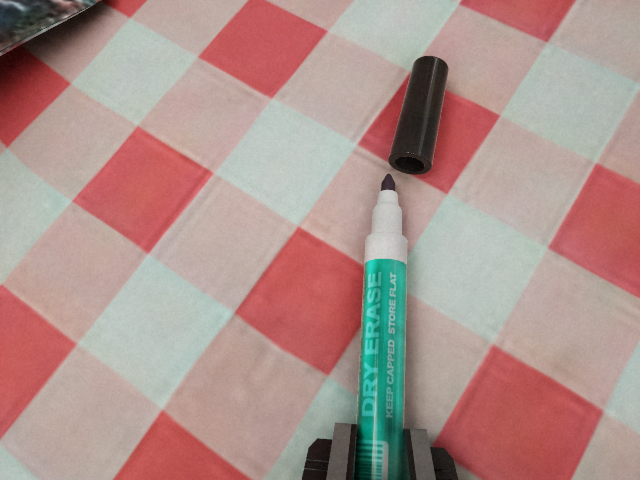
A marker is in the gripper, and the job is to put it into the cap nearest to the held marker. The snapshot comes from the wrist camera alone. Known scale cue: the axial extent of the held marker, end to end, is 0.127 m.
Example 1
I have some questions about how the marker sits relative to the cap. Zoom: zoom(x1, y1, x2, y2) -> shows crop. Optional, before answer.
zoom(350, 130, 460, 240)
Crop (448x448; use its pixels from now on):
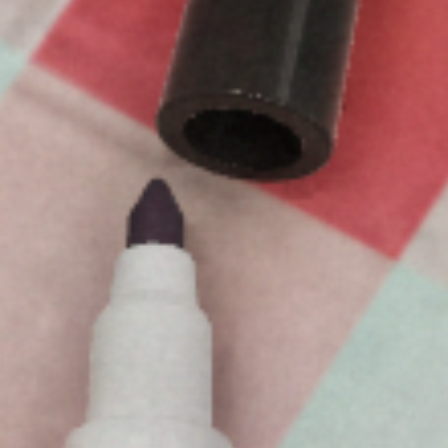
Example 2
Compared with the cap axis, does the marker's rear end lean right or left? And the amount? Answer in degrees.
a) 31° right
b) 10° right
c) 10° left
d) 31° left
b
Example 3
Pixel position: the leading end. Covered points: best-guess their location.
(157, 180)
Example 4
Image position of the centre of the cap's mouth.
(242, 140)
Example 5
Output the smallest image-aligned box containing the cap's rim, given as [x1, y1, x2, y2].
[183, 109, 302, 169]
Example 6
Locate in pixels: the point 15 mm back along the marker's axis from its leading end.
(152, 328)
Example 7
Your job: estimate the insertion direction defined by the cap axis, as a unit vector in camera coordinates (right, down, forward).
[0.24, -0.92, 0.31]
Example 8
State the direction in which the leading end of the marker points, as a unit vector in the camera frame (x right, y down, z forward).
[0.08, -0.92, 0.38]
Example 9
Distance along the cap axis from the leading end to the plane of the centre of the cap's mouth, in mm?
5.4 mm
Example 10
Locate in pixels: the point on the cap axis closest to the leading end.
(231, 192)
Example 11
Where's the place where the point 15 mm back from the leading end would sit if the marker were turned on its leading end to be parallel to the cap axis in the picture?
(123, 328)
